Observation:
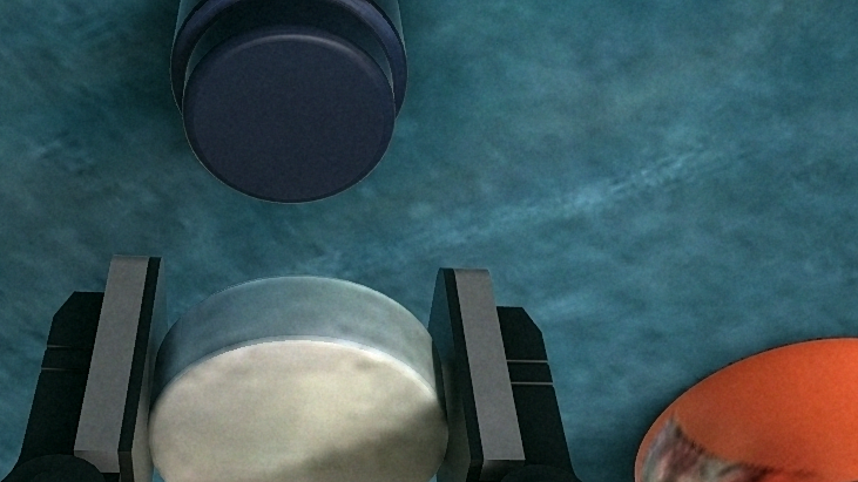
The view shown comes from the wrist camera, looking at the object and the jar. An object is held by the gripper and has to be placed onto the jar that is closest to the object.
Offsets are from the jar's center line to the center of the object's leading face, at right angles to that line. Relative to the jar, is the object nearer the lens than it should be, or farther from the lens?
Farther
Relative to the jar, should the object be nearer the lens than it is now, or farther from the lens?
Nearer
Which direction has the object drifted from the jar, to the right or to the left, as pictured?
It has drifted to the right.
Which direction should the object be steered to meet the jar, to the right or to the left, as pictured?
It should be steered to the left.
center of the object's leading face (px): (299, 378)
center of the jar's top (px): (289, 125)
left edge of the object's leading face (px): (155, 377)
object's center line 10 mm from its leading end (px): (298, 432)
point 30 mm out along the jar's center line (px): (287, 247)
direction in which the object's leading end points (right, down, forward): [-0.04, -0.71, 0.71]
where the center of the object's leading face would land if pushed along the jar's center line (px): (299, 182)
